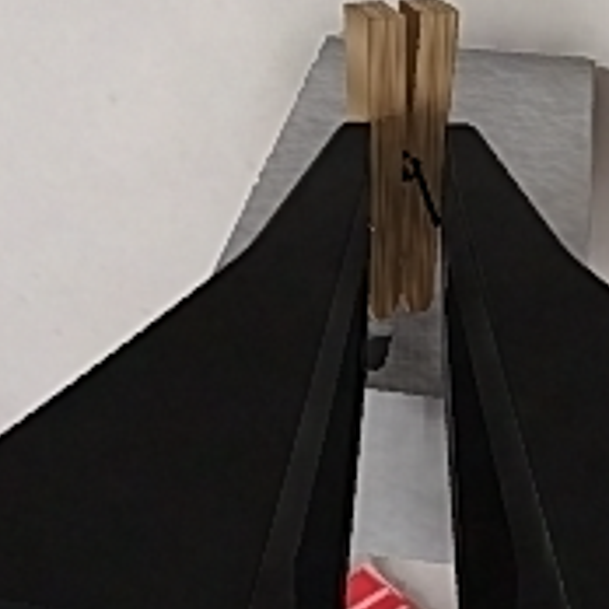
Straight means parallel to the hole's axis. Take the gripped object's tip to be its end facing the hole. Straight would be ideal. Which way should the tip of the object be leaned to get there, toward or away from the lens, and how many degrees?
Away from the lens, 11°
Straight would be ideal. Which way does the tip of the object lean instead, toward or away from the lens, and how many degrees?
Toward the lens, 11°
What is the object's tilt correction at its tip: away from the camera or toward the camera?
The tip needs 11° away from the camera.
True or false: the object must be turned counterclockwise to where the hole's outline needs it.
False
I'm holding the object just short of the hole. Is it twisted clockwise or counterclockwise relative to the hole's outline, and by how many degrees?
Counterclockwise, 32 degrees.
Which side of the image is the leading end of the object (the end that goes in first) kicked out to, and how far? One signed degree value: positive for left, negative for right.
2°
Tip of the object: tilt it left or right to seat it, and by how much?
Right by 2°
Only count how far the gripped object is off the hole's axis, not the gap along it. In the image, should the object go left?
Yes
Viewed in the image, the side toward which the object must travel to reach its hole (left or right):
Left
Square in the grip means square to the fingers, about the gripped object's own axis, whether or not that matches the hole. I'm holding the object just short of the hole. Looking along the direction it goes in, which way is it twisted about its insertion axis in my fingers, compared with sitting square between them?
Counterclockwise
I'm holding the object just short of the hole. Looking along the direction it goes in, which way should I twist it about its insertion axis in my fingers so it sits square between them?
Clockwise
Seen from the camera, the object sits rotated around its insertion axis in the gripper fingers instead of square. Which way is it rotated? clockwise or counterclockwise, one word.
counterclockwise
